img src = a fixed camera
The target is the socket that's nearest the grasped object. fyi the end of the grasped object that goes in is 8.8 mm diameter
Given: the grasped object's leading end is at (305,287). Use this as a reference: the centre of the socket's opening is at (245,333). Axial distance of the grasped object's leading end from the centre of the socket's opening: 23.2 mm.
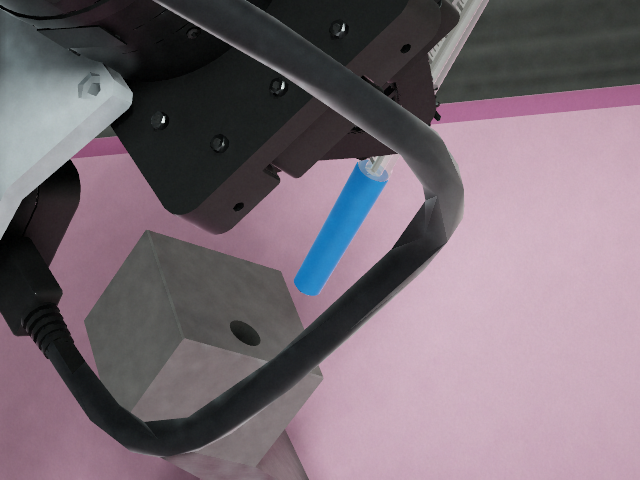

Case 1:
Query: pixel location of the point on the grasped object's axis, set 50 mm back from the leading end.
(388,143)
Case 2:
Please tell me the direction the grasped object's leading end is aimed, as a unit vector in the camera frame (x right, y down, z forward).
[-0.42, 0.73, 0.54]
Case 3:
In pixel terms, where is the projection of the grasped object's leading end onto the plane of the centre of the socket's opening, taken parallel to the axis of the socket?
(259,349)
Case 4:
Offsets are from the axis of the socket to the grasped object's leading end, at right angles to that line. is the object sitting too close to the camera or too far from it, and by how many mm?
too close to the camera, 2.2 mm
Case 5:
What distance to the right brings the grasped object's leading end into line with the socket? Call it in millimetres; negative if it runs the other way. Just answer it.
-5.7
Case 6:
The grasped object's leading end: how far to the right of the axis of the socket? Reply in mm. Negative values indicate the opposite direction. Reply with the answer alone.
5.7
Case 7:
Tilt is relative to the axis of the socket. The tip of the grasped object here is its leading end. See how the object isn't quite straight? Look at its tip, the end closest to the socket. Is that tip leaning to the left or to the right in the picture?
Right
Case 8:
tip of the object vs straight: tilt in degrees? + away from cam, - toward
+6.7°
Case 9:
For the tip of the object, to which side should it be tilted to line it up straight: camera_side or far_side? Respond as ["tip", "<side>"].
["tip", "camera_side"]
